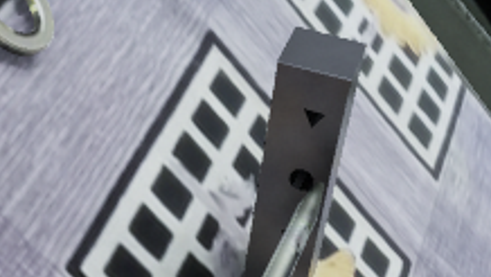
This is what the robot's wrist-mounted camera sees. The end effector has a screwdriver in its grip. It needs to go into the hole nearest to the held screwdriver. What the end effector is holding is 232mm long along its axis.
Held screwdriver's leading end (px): x=320, y=185
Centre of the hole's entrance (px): x=301, y=180
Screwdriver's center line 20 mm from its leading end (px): x=302, y=220
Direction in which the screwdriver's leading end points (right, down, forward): [0.30, -0.59, 0.75]
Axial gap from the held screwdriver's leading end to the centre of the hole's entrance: 0.7 mm
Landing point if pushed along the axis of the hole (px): x=320, y=183
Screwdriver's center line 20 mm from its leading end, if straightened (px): x=303, y=227
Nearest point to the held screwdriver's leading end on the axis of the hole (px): x=300, y=181

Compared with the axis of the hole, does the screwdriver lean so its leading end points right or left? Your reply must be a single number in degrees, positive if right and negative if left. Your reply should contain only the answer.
3

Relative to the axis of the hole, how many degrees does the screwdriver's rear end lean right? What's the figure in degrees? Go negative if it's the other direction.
-3

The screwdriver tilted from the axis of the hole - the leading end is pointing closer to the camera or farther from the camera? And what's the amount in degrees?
6 degrees farther

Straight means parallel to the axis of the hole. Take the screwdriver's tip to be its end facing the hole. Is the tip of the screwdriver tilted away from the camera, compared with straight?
Yes
